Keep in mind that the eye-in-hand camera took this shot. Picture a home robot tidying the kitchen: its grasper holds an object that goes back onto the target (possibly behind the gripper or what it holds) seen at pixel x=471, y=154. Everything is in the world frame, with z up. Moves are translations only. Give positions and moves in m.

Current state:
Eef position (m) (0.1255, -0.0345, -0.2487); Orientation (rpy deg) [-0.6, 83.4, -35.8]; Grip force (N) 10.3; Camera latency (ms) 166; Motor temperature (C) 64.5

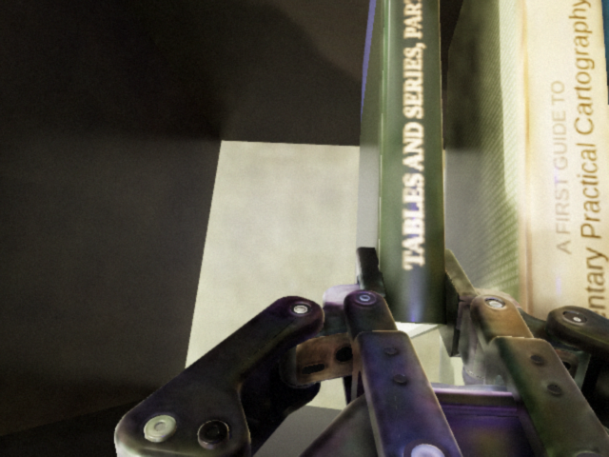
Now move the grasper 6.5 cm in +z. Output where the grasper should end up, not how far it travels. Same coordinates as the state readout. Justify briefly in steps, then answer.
Now at (0.1255, -0.0345, -0.2487)
Move by (0.0000, 0.0000, 0.0650)
x: 0.1255 + 0.0000 = 0.1255
y: -0.0345 + 0.0000 = -0.0345
z: -0.2487 + 0.0650 = -0.1837
Final answer: (0.1255, -0.0345, -0.1837)
